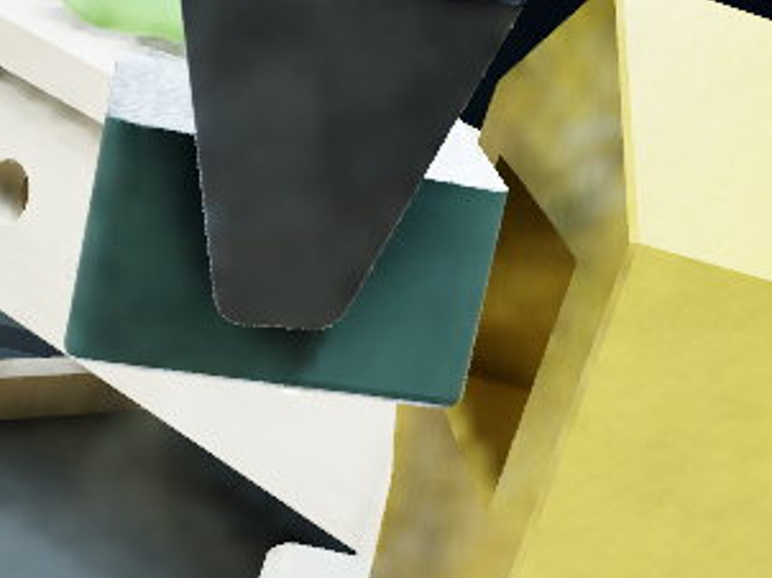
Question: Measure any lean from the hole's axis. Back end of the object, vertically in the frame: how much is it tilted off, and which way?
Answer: 6°, down
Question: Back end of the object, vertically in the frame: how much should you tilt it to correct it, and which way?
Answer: 6°, up
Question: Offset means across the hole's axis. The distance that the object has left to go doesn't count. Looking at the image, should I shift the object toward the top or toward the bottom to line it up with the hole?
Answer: Shift it toward the bottom of the image.
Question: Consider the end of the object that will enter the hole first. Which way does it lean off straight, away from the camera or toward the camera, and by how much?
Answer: Toward the camera, 3°
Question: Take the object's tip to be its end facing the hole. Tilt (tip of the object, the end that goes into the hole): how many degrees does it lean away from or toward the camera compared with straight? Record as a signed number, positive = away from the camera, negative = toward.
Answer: -3°
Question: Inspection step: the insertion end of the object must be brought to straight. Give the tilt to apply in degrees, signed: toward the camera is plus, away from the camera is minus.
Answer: -3°
